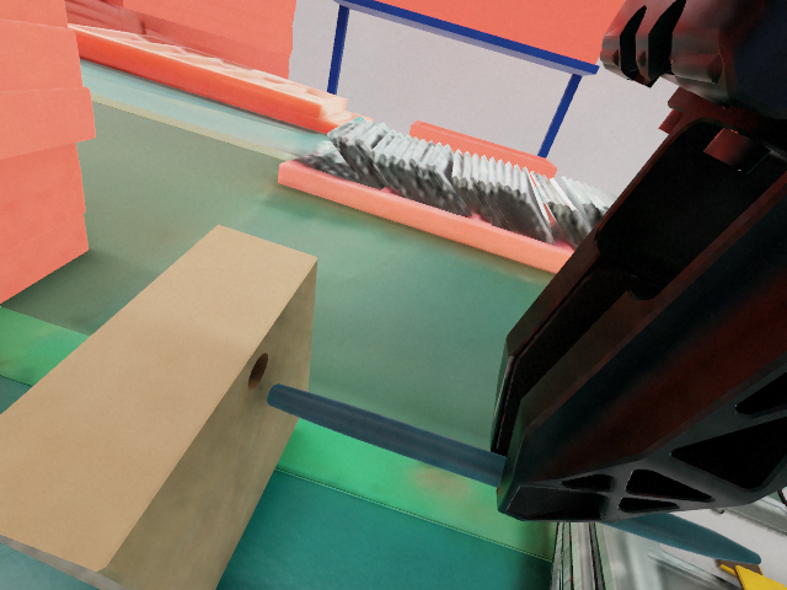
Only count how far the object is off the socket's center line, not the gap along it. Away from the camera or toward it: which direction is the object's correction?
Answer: Toward the camera.

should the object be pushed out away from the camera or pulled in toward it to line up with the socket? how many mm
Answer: pulled in toward the camera, 5.4 mm

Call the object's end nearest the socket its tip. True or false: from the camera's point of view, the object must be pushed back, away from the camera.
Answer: False

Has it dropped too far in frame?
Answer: Yes

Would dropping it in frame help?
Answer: No

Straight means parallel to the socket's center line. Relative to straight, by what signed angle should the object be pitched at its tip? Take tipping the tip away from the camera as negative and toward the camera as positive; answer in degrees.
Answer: -1.8°
